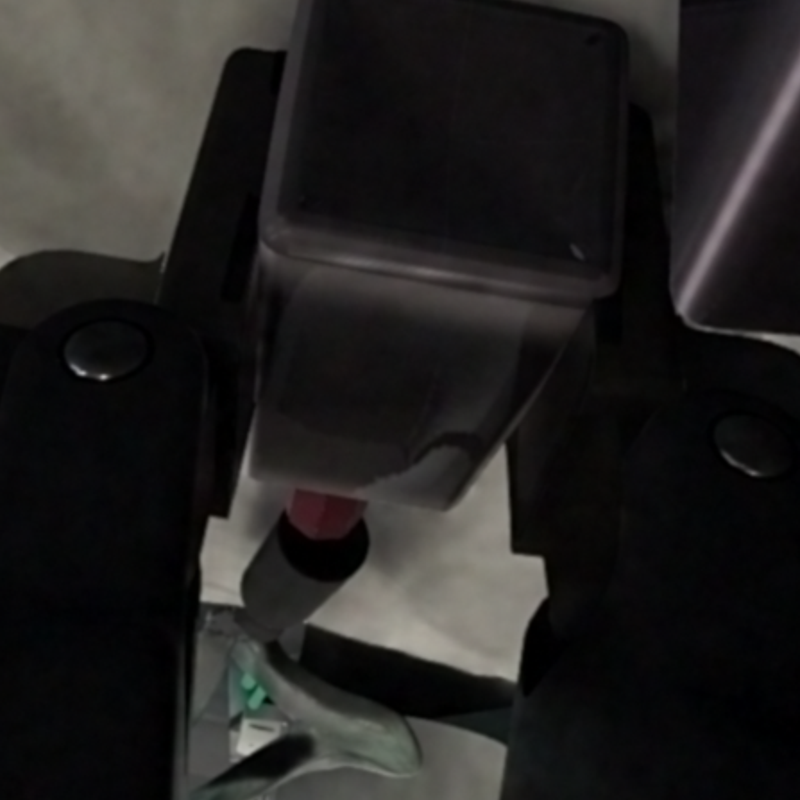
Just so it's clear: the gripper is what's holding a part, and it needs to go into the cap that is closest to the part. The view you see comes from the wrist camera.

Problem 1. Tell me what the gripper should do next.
Tilt the part's back end 9° right, pivoting on its leading end. Move the part 3.9 mm right. Then guide it straight in.
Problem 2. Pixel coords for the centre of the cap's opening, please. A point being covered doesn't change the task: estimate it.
[324, 536]
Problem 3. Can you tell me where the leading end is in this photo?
[323, 503]
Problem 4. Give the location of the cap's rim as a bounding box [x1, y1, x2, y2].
[284, 498, 363, 575]
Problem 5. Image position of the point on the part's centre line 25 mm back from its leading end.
[348, 432]
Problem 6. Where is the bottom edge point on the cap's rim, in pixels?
[324, 575]
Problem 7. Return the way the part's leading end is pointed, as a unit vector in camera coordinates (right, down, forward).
[-0.08, 0.28, 0.96]
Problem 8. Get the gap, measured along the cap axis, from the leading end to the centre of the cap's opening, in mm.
13.0 mm
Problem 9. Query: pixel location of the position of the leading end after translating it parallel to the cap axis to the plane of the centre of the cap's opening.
[302, 531]
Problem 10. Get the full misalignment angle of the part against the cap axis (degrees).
9°
